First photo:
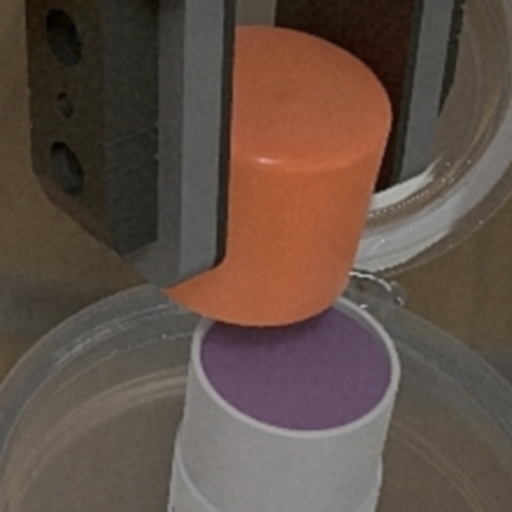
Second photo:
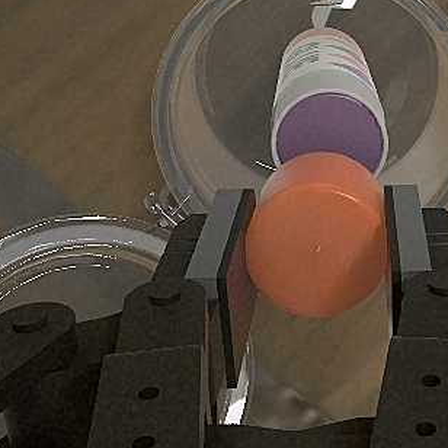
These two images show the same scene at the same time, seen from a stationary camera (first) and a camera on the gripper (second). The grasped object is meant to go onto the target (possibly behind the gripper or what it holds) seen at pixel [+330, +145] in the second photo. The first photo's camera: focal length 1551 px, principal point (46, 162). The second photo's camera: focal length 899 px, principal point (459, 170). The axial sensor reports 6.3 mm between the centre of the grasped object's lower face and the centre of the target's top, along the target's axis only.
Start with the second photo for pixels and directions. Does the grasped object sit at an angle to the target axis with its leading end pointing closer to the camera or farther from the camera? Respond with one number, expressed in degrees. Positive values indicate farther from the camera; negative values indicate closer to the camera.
+2

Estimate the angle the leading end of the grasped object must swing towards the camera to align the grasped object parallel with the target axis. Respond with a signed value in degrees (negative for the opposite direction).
+2

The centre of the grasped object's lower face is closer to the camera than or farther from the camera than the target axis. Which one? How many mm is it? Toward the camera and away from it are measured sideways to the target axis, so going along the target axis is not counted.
farther, 13.3 mm

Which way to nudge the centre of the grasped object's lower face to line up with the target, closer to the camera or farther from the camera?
closer

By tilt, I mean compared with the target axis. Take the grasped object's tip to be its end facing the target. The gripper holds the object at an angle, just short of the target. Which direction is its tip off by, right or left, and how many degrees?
Right, 3 degrees

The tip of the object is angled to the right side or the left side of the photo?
It is angled to the right side.

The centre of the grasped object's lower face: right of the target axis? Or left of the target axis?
left

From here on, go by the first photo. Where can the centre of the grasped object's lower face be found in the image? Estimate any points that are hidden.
(242, 247)

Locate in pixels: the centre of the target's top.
(294, 355)

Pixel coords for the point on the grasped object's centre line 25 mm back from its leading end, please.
(276, 87)

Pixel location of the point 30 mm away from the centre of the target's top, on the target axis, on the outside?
(327, 166)

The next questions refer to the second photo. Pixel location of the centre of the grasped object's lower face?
(322, 214)

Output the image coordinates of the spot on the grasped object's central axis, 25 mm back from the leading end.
(316, 253)

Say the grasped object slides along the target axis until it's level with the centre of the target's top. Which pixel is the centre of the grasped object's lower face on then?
(322, 204)

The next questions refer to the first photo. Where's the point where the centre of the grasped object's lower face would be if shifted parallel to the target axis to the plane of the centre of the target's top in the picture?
(237, 283)

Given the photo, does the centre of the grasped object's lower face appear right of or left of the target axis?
left

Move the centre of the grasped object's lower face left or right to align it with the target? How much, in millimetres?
right, 8.2 mm
